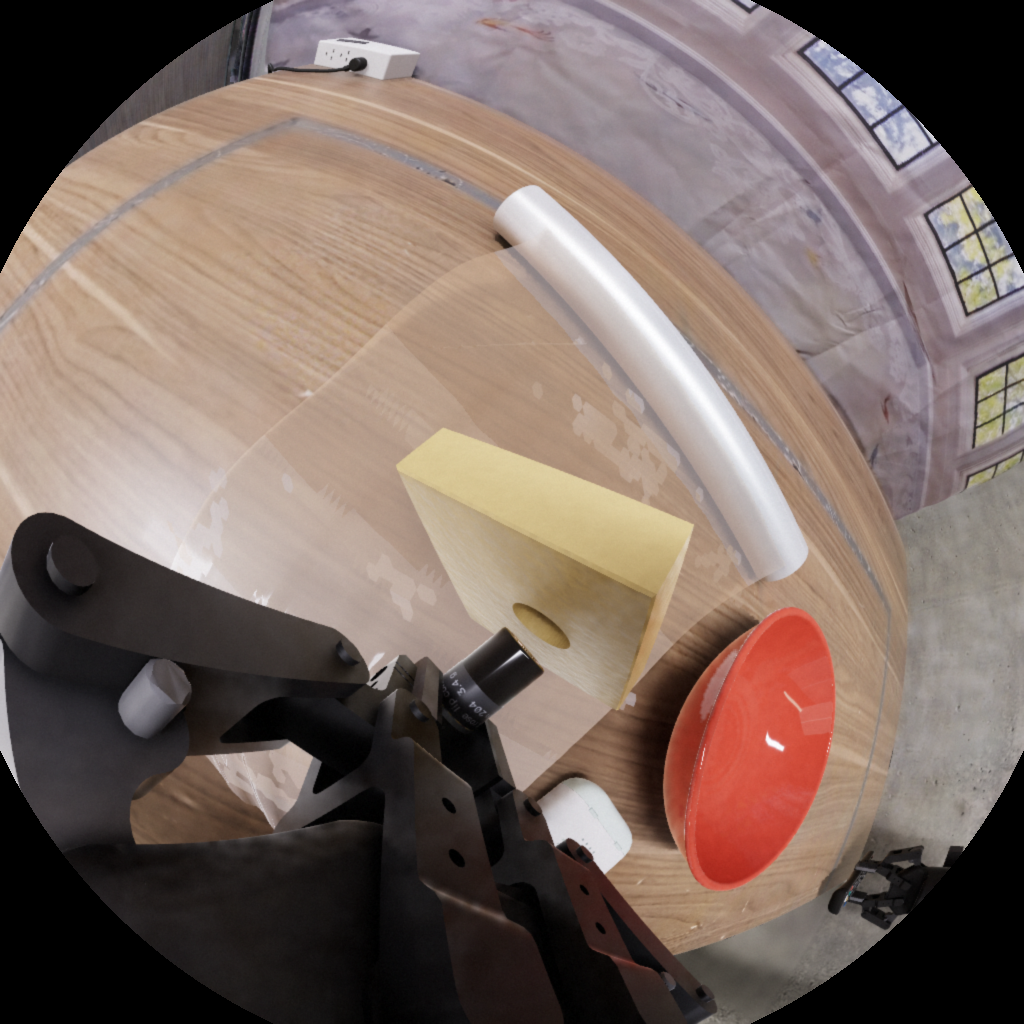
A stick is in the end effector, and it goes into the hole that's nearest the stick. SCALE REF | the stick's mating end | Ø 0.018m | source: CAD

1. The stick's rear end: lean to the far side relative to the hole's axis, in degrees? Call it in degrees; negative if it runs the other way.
16
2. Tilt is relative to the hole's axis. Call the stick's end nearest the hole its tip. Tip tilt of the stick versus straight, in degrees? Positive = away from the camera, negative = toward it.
-16°
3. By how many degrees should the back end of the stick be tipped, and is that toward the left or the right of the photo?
11°, toward the right.
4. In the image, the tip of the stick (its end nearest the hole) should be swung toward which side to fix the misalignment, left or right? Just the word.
left
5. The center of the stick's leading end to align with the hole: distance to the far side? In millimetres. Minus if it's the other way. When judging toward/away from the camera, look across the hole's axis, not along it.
-5
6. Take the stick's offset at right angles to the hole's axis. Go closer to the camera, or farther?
Closer.
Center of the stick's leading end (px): x=525, y=648
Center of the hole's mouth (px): x=540, y=626
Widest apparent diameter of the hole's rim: 71 px
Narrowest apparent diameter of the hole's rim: 22 px
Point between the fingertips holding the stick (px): x=435, y=719
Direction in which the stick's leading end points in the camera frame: [0.76, -0.63, 0.17]
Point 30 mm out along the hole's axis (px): x=472, y=709
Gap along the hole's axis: 6 mm
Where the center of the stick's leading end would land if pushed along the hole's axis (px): x=538, y=632
